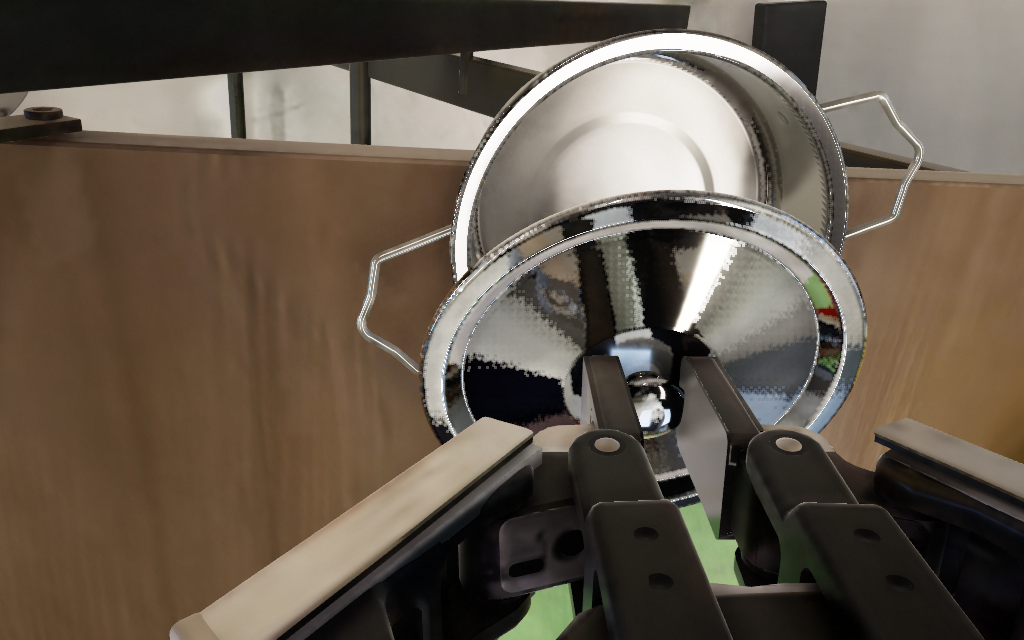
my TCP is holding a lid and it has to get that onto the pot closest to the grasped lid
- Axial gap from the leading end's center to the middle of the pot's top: 23 mm
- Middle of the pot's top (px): (655, 247)
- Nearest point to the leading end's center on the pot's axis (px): (687, 281)
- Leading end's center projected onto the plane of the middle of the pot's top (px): (612, 331)
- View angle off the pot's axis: 27°
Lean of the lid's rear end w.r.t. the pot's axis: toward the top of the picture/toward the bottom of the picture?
Down
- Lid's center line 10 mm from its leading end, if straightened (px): (652, 395)
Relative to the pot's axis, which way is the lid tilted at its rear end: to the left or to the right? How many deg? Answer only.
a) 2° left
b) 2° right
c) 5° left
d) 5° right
c
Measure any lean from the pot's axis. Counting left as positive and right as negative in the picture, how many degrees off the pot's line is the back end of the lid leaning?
5°
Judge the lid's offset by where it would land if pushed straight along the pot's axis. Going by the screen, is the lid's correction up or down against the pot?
The correction is up on the screen.
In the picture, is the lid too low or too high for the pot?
It's too low in the picture.
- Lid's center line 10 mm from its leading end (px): (646, 406)
